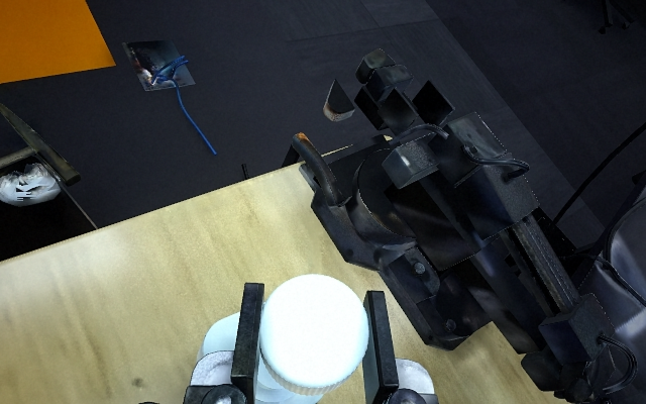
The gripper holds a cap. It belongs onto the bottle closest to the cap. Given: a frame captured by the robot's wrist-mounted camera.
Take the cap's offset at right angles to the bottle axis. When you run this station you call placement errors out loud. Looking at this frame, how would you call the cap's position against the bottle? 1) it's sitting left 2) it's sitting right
2
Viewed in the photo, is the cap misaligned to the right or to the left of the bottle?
Right
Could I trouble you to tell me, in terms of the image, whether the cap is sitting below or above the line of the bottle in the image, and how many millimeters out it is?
Above, 2.8 mm
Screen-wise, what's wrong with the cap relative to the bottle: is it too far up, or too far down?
It's too far up on the screen.
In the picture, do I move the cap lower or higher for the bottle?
Move it lower in the picture.
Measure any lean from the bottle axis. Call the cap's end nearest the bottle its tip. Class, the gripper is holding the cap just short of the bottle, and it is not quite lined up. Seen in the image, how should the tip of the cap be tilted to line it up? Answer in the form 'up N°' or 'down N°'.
up 5°
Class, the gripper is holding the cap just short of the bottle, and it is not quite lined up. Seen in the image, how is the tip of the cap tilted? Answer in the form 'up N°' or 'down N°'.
down 5°
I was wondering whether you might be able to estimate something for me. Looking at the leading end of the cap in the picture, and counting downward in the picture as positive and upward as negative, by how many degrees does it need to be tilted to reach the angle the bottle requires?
-5°
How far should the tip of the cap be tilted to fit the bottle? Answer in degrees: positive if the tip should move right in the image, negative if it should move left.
-14°
